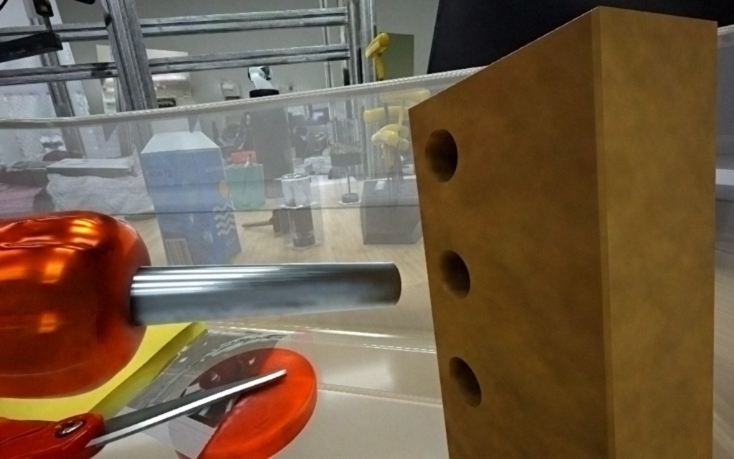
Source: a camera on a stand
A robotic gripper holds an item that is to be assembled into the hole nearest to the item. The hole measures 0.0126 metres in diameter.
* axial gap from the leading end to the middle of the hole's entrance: 17.0 mm
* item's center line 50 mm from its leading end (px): (129, 296)
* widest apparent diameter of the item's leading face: 46 px
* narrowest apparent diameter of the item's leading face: 19 px
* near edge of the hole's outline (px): (468, 270)
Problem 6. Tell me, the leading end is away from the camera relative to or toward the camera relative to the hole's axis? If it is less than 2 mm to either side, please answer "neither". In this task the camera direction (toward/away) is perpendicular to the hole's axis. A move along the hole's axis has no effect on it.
neither
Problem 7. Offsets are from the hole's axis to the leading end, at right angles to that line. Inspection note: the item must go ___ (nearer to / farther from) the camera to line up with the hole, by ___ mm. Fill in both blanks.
Farther from, 0.9 mm
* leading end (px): (392, 283)
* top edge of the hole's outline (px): (444, 250)
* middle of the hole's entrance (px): (452, 274)
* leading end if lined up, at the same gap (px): (393, 292)
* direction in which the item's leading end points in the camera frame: [0.93, 0.02, 0.36]
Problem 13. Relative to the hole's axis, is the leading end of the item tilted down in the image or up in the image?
down
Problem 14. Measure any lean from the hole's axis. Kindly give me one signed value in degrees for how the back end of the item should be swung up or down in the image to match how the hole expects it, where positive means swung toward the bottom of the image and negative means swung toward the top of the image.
+11°
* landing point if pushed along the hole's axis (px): (452, 266)
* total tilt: 11°
